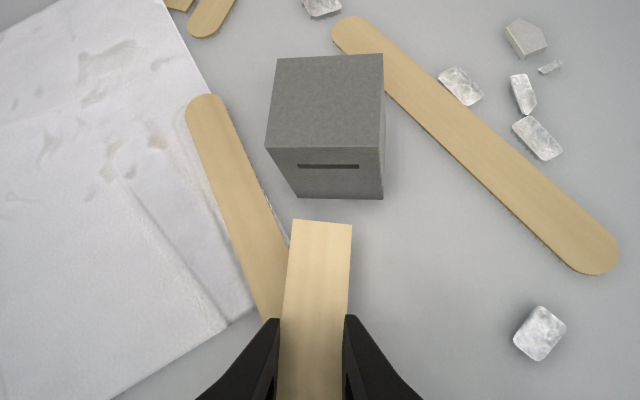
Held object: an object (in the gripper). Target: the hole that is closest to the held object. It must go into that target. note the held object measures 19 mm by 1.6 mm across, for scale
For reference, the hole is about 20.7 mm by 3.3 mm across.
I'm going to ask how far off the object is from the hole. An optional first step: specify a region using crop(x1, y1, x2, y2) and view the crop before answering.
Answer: crop(120, 50, 470, 400)
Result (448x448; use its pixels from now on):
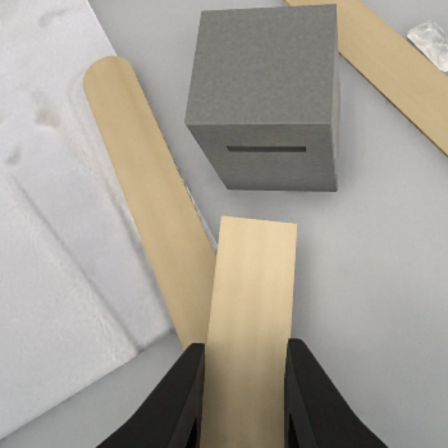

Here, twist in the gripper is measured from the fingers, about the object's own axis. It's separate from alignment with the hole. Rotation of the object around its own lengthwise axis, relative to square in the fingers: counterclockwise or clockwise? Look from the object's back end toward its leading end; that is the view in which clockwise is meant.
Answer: Clockwise

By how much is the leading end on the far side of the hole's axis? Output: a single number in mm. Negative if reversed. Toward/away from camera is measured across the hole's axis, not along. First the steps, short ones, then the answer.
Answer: Leading end at [259, 220], hole at [266, 149]
Gap along the axis ≈ 18.9 mm
Pushed straight in, it lands at [265, 151]
Its miss has a component of 2.8 px farther from the camera
Scale that way ≈ 1.61 px/mm
Offset = 2.8 / 1.61 = 1.7 mm
=> +1.7

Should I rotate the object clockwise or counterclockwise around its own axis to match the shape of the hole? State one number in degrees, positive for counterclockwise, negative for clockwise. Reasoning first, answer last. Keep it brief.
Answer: Across its leading end, its midline runs from [221, 216] to [296, 224]
Matched to the hole, that would run from [222, 219] to [297, 221]
So it's rolled about 15° clockwise
=> +15

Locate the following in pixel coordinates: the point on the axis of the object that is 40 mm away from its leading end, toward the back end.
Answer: [244, 392]

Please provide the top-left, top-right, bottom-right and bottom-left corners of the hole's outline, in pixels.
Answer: [226, 146], [305, 146], [306, 152], [229, 151]

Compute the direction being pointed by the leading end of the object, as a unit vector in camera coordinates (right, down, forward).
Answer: [0.08, -0.94, 0.34]

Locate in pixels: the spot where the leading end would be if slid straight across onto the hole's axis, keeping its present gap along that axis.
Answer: [260, 218]

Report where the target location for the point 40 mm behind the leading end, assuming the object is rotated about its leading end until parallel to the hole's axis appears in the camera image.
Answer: [243, 391]
